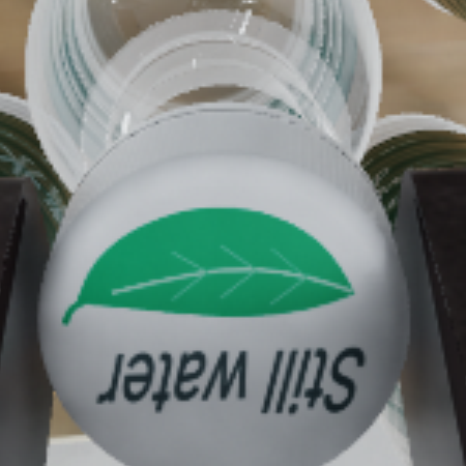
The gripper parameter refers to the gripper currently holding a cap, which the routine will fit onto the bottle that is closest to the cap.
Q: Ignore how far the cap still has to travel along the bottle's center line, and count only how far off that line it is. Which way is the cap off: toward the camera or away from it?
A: Away from the camera, 5.9 mm.
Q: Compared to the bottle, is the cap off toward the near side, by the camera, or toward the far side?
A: Toward the far side, 5.9 mm.
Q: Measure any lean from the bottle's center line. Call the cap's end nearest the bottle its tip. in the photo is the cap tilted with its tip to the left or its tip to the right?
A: right
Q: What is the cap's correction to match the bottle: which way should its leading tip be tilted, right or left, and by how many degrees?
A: Left, 4 degrees
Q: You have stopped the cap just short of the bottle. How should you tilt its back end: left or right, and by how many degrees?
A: Right, 4°
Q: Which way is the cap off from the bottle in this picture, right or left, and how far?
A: Left, 1.0 mm
